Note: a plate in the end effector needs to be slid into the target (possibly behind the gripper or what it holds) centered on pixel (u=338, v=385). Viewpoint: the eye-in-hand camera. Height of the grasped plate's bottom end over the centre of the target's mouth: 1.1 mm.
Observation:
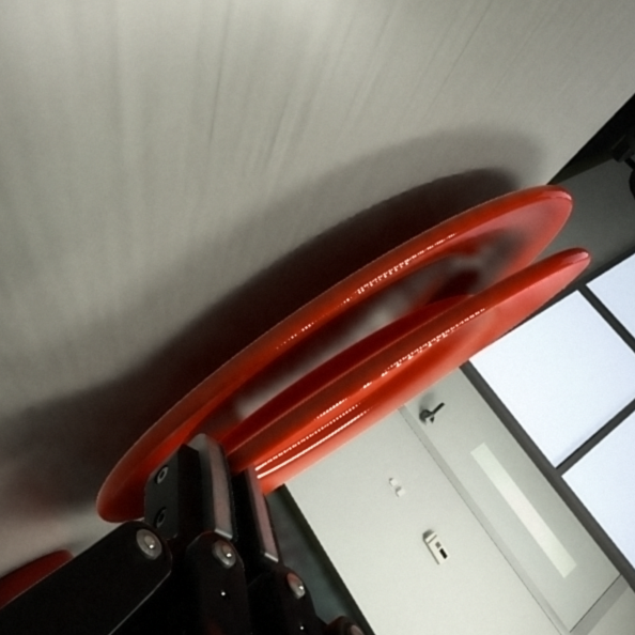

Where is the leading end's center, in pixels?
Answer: (325, 396)

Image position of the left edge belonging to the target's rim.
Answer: (148, 513)

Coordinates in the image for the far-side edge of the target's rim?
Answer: (349, 405)

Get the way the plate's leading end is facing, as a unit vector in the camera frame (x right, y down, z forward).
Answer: [-0.53, -0.81, 0.26]

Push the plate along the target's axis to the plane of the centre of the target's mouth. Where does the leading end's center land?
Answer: (324, 395)

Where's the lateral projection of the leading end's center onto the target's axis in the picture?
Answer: (340, 386)

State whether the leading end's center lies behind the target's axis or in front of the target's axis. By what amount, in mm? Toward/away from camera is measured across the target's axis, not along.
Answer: Unclear from this view: somewhere between 10.0 mm in front and 8.0 mm behind. A closer look or another angle would help.

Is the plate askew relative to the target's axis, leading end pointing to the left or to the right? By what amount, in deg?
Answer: 0.2° right

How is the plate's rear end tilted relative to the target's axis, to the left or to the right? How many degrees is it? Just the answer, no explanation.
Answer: 0.2° left
